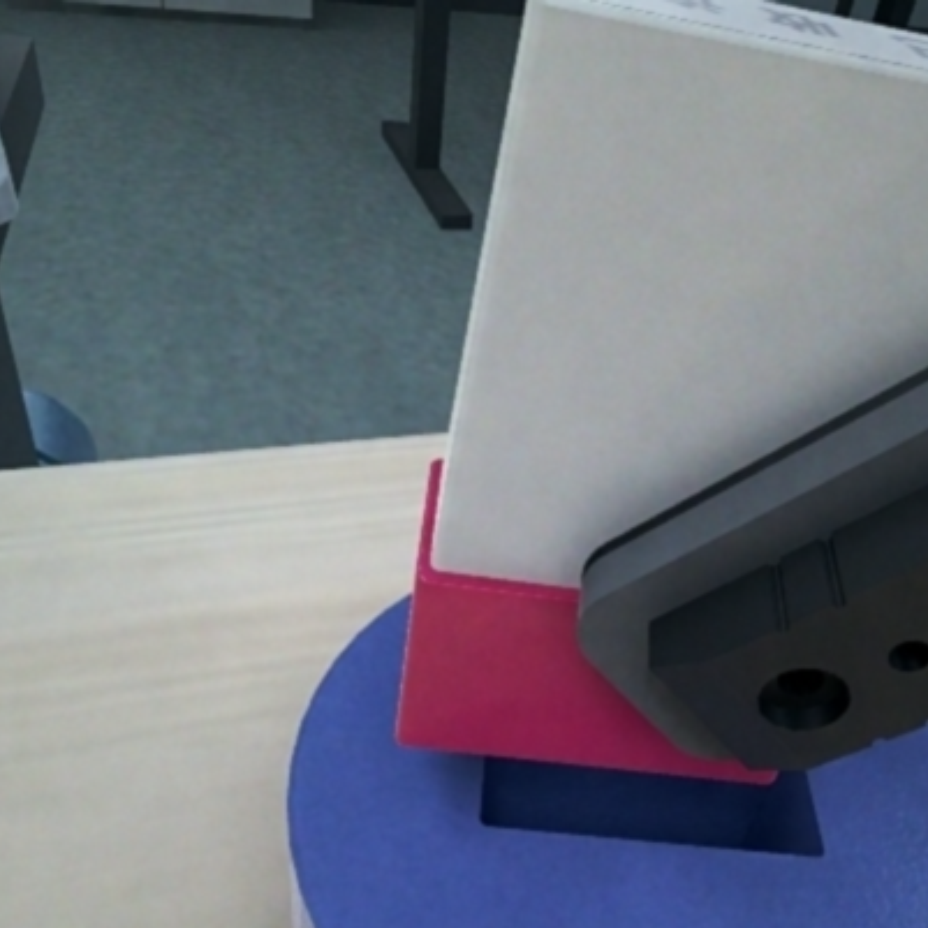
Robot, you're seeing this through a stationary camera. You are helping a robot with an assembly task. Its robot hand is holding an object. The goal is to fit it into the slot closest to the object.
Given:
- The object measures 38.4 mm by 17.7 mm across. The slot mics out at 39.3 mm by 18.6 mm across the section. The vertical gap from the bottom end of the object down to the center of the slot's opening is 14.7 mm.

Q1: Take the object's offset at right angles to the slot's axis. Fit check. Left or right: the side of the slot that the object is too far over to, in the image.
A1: Left
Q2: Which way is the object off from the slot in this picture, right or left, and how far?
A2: Left, 9.2 mm
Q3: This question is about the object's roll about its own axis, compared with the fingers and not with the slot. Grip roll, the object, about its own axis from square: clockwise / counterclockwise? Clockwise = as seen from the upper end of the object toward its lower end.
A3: Counterclockwise
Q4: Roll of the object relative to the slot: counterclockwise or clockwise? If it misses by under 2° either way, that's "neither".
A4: neither
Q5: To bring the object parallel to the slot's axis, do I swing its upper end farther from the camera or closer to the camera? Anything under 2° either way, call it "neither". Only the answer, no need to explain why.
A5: neither
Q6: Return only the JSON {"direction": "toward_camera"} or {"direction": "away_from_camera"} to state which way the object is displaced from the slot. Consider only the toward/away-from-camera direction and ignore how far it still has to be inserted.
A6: {"direction": "toward_camera"}
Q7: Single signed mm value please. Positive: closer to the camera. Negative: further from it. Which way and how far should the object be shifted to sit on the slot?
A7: -5.1
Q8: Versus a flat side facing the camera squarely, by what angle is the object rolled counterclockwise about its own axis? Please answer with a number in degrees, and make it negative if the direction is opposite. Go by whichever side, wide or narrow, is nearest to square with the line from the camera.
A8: +15
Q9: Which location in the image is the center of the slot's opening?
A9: (649, 773)
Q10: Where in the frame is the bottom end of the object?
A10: (585, 699)
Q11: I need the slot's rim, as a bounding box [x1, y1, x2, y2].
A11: [479, 696, 826, 858]
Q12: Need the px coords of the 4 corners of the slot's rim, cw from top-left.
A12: (489, 696), (796, 728), (826, 858), (479, 825)
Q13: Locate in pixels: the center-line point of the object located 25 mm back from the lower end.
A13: (642, 515)
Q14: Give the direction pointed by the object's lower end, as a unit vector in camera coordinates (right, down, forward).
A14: [-0.18, 0.75, 0.64]
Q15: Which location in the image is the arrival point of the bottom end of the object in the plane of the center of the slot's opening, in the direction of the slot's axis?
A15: (564, 782)
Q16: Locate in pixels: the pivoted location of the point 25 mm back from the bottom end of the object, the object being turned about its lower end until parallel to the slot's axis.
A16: (631, 514)
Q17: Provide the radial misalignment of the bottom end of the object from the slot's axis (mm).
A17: 10.5
